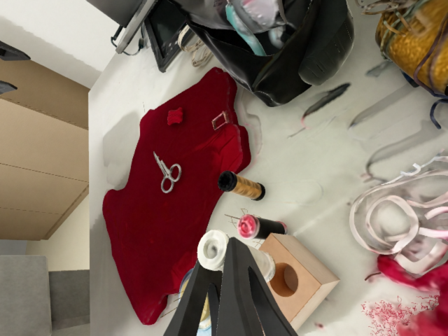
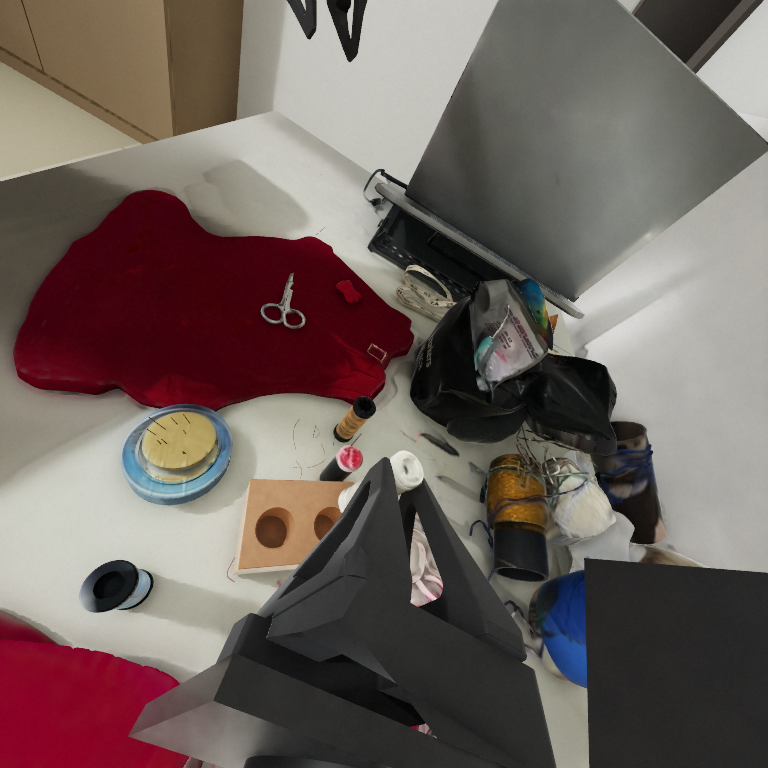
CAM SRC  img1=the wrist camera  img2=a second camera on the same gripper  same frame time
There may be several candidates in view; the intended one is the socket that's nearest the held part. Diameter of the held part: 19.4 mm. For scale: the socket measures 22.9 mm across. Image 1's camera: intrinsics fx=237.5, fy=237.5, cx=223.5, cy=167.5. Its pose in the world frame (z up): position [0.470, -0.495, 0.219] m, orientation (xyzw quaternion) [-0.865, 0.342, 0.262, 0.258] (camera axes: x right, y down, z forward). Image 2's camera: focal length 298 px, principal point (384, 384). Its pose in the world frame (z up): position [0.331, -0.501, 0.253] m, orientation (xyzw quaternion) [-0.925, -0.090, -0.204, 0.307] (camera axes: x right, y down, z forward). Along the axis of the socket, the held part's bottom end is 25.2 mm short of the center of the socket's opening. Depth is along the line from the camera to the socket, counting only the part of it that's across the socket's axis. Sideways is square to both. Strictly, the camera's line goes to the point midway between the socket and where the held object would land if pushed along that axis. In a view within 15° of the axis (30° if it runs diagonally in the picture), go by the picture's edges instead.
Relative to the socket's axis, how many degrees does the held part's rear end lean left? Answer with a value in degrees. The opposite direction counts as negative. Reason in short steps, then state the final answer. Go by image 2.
Leading end at (351, 504)
50 mm back along its center line: (401, 472)
If it were straight, that would be at (387, 480)
The difference has a component of 15.5 px right
At about 1.77 px/mm, that's 15.5 / 1.77 = 8.8 mm
Its rear end leans asin(8.8 / 50) = 10° that way, so its leading end points left
=> -10
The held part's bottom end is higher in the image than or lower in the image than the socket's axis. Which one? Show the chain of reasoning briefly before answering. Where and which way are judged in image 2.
Leading end at (351, 504), socket at (331, 525)
Gap along the axis ≈ 25.2 mm
Pushed straight in, it lands at (338, 512)
Its miss has a component of 12.8 px up in the image
Scale that way ≈ 1.61 px/mm
Offset = 12.8 / 1.61 = 8.0 mm
=> Higher
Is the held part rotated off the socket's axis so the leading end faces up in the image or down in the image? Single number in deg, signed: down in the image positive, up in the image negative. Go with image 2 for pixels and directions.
+6
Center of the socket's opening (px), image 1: (283, 279)
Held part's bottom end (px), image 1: (262, 267)
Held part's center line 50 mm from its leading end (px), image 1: (219, 251)
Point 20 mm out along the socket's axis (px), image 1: (269, 281)
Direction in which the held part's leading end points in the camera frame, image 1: [0.56, 0.46, 0.69]
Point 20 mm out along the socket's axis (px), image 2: (341, 518)
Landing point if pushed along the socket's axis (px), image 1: (280, 265)
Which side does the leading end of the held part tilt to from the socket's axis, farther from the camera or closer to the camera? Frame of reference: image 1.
Farther
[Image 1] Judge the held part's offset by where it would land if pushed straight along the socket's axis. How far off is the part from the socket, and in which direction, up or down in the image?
9.0 mm up
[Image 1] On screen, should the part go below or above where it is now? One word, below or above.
below
